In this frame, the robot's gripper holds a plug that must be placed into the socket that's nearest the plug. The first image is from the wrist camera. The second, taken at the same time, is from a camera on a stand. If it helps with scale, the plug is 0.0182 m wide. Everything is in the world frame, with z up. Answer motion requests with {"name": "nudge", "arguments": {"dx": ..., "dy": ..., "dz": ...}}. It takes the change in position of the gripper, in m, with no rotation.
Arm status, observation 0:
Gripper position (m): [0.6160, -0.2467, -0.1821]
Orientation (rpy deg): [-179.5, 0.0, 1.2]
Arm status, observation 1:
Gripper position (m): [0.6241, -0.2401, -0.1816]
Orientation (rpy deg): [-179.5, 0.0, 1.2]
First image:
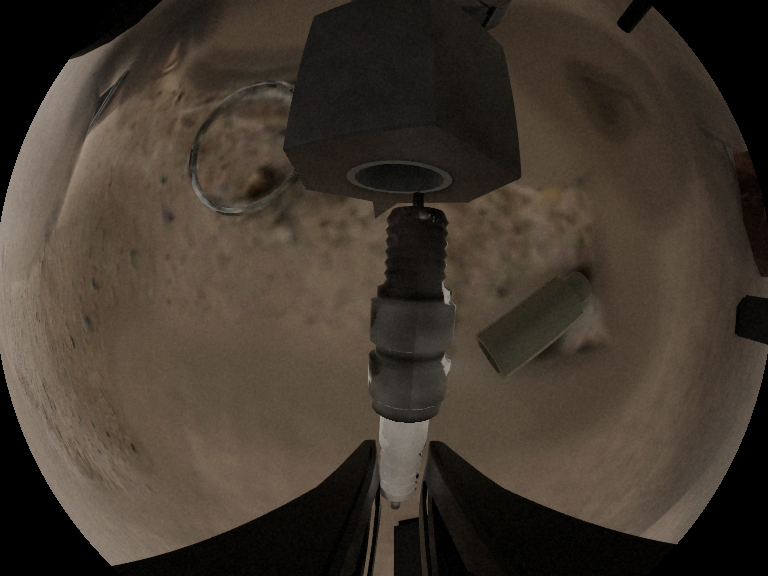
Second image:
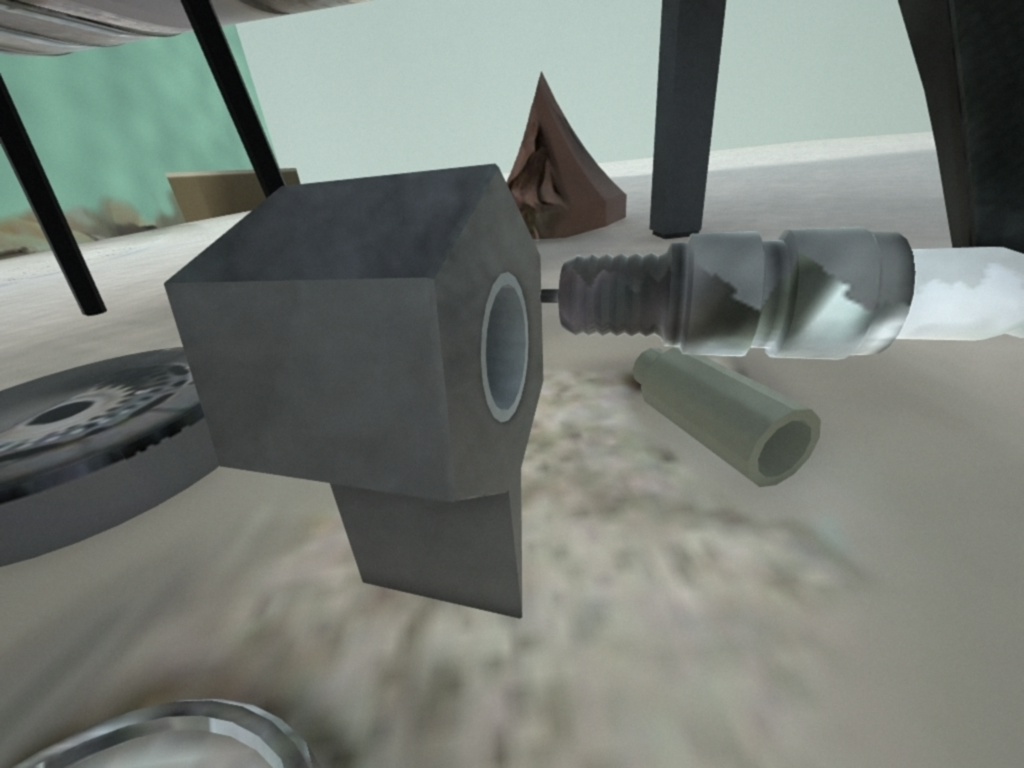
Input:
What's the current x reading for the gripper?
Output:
0.6241
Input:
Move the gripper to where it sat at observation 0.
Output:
{"name": "nudge", "arguments": {"dx": -0.0081, "dy": -0.0066, "dz": -0.0005}}
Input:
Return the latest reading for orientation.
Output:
[-179.5, 0.0, 1.2]
